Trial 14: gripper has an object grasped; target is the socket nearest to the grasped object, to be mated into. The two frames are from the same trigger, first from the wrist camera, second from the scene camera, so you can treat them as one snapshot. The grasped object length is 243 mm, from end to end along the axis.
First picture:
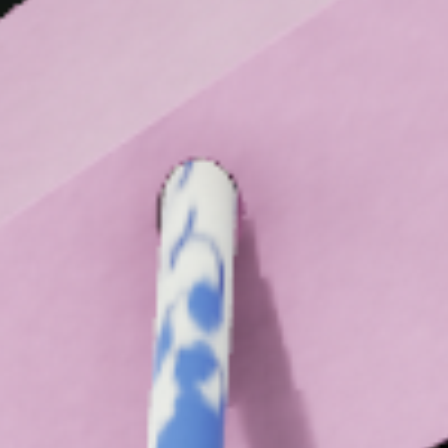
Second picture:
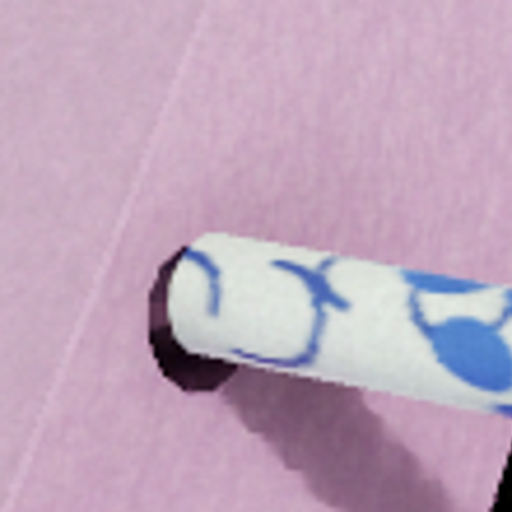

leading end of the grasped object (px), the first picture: (200, 195)
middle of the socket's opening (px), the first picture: (199, 215)
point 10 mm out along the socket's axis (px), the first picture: (195, 269)
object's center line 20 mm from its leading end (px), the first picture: (191, 360)
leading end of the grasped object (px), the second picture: (196, 290)
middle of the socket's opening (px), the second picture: (198, 318)
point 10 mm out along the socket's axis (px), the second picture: (326, 313)
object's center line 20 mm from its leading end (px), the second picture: (479, 345)
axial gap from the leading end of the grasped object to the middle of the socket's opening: 0.7 mm
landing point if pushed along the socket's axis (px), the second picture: (187, 291)
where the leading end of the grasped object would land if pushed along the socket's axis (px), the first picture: (200, 191)

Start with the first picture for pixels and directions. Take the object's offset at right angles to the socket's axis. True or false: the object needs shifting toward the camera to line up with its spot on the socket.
False

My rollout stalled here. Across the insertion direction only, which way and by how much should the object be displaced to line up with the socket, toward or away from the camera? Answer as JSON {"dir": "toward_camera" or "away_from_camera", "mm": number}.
{"dir": "away_from_camera", "mm": 1.9}

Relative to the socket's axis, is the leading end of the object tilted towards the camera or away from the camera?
towards

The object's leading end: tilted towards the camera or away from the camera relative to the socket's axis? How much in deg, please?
towards, 13 degrees

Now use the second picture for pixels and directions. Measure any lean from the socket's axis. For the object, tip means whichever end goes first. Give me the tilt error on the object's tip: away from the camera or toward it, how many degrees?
Toward the camera, 6°
